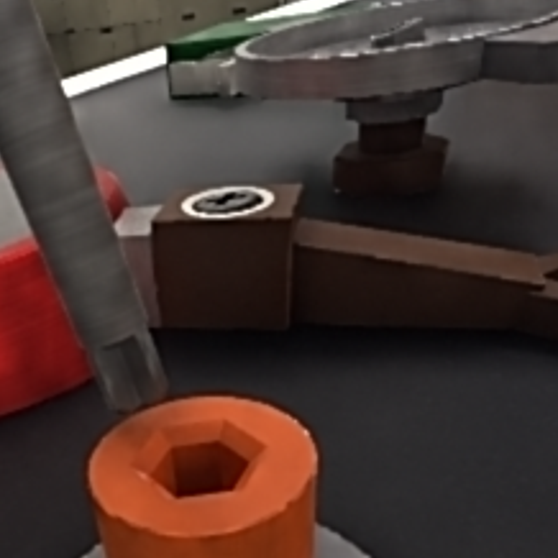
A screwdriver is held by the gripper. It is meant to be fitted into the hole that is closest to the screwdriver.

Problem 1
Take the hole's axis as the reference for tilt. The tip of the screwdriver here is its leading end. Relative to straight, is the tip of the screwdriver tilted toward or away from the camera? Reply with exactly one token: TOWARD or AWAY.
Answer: TOWARD
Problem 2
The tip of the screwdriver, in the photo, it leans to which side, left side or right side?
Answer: right
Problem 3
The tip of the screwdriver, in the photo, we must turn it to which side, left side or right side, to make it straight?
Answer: left
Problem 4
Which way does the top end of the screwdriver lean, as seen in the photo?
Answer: Left
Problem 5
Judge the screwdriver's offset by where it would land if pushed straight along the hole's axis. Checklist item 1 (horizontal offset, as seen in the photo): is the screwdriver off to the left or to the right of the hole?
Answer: Left
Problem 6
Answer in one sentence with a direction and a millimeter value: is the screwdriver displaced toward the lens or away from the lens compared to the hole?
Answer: It is displaced 8.3 mm away from the lens.
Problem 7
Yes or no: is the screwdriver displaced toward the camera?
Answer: No
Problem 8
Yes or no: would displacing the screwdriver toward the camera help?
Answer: Yes
